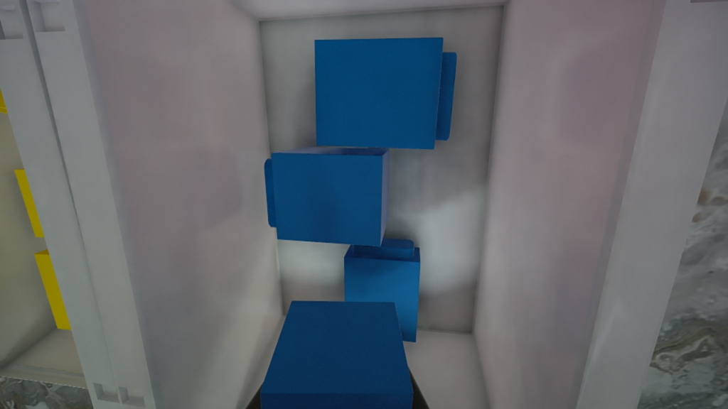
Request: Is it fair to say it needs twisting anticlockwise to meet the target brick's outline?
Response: Yes
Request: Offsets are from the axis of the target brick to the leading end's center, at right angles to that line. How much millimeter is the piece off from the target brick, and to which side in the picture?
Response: 9.0 mm to the left
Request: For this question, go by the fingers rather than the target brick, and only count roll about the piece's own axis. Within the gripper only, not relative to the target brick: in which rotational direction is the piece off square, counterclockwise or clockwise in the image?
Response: Clockwise
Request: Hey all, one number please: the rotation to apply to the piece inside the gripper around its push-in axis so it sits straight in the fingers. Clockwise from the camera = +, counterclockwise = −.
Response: -2°
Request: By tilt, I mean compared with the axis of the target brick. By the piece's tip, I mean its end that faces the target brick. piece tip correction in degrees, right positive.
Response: 11
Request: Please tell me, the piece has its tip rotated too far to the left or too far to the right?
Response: Too far to the left.
